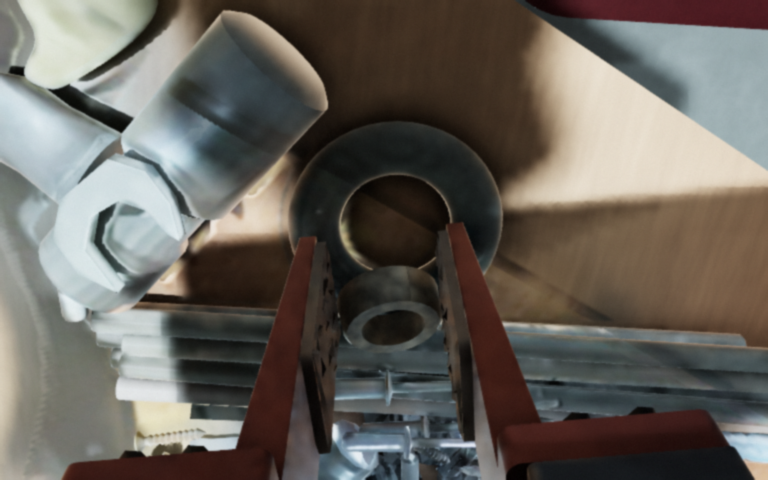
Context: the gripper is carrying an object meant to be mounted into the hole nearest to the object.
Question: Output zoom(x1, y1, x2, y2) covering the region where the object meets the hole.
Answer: zoom(210, 120, 550, 460)
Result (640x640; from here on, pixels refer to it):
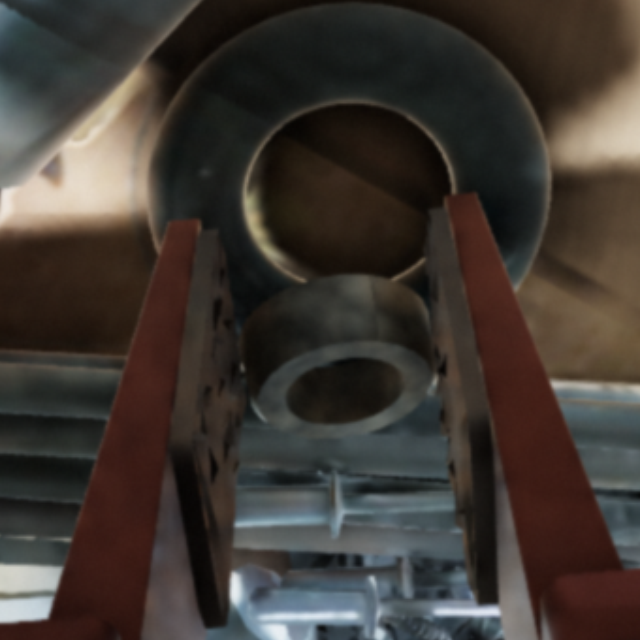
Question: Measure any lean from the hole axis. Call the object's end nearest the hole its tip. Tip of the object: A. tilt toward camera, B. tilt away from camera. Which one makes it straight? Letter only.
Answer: B
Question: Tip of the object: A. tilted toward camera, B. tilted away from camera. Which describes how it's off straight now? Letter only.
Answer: A
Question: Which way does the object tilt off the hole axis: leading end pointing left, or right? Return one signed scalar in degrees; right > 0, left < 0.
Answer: -5
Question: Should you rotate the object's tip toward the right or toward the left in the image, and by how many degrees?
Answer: Toward the right, 5°
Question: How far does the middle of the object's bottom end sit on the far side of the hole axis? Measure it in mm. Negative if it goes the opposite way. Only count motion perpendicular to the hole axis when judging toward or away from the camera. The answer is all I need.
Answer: 9.2
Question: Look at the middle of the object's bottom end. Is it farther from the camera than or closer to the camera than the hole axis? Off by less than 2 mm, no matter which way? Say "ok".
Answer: farther
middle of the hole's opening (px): [350, 215]
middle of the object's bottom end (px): [334, 333]
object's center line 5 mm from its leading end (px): [340, 368]
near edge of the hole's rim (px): [340, 89]
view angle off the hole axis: 25°
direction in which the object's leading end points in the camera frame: [-0.15, -0.76, 0.63]
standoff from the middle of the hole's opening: 13.4 mm
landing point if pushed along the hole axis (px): [330, 281]
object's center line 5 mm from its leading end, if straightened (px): [335, 355]
